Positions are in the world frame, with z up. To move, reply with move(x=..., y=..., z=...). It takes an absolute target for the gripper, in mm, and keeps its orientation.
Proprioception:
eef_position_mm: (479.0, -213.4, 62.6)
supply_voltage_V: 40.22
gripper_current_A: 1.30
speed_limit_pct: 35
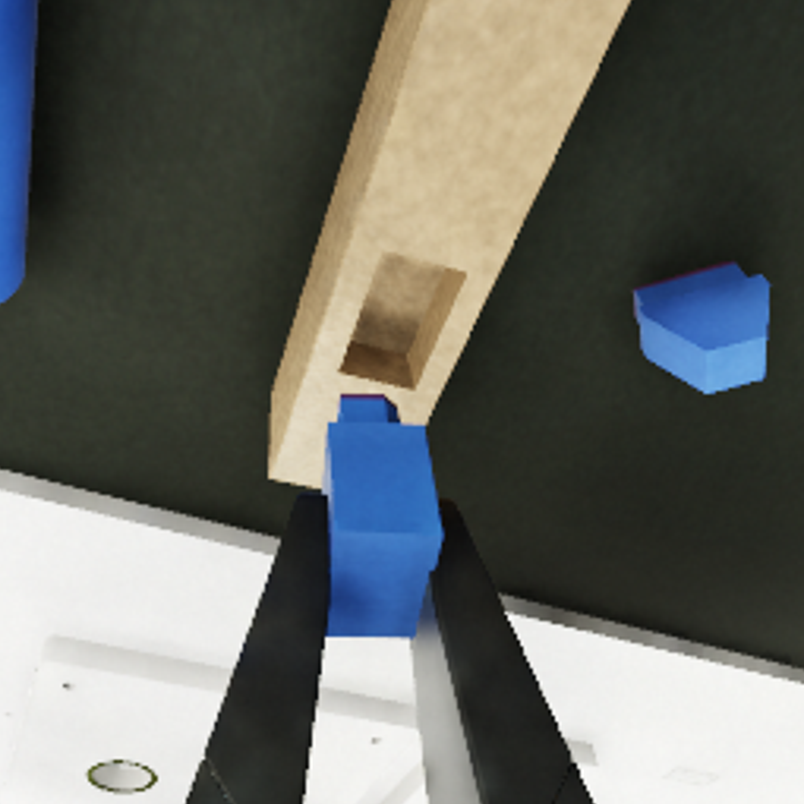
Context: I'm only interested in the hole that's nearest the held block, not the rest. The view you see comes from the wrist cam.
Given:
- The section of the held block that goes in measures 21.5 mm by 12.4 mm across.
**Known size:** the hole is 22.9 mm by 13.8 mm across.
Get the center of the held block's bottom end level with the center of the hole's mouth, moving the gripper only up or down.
move(x=479.0, y=-213.4, z=40.6)
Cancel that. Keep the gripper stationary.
move(x=479.0, y=-213.4, z=62.6)
